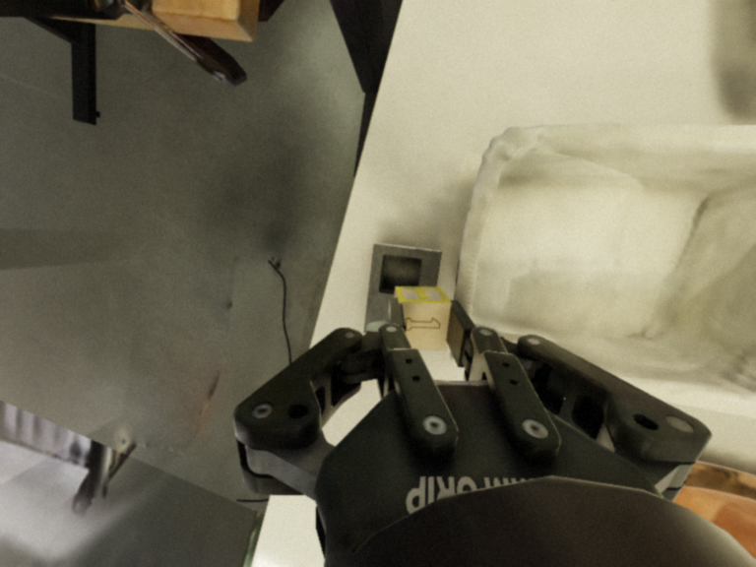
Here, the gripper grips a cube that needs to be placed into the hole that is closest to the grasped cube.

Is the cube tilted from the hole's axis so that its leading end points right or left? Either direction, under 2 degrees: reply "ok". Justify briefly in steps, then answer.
Leading end at (416, 307)
30 mm back along its center line: (422, 327)
If it were straight, that would be at (414, 320)
The difference has a component of 8.3 px right
At about 1.76 px/mm, that's 8.3 / 1.76 = 4.7 mm
Its back end leans asin(4.7 / 30) = 9° that way, so its leading end points left
So: left

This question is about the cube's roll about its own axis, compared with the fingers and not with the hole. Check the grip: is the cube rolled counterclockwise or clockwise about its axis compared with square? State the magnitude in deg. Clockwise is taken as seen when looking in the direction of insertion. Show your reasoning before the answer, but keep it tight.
Across its leading end, its midline runs from (393, 307) to (438, 308)
Square in the fingers, that would run from (393, 306) to (438, 308)
So it's rolled about 1° counterclockwise
So: counterclockwise, 1 degree

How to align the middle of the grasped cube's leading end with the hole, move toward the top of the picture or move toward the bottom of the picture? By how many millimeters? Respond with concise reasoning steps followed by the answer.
Leading end at (416, 307), hole at (399, 276)
Gap along the axis ≈ 37.2 mm
Pushed straight in, it lands at (417, 296)
Its miss has a component of 20.3 px toward the bottom of the picture
Scale that way ≈ 1.23 px/mm
Offset = 20.3 / 1.23 = 16.5 mm
So: up, 16.5 mm

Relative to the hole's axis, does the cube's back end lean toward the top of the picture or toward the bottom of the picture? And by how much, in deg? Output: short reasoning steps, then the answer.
Leading end at (416, 307)
30 mm back along its center line: (422, 327)
If it were straight, that would be at (414, 320)
The difference has a component of 7.2 px toward the bottom of the picture
At about 1.69 px/mm, that's 7.2 / 1.69 = 4.3 mm
Its back end leans asin(4.3 / 30) = 8° that way, so its leading end points toward the top of the picture
So: down, 8 degrees

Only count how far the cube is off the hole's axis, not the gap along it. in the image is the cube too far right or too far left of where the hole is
too far right

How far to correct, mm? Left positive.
14.3 mm

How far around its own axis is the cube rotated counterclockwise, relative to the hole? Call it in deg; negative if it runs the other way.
+5

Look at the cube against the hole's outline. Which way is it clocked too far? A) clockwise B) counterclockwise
B
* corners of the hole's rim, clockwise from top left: (383, 254), (422, 259), (416, 298), (378, 292)
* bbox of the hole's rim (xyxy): [378, 254, 422, 298]
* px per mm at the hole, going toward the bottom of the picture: 1.2
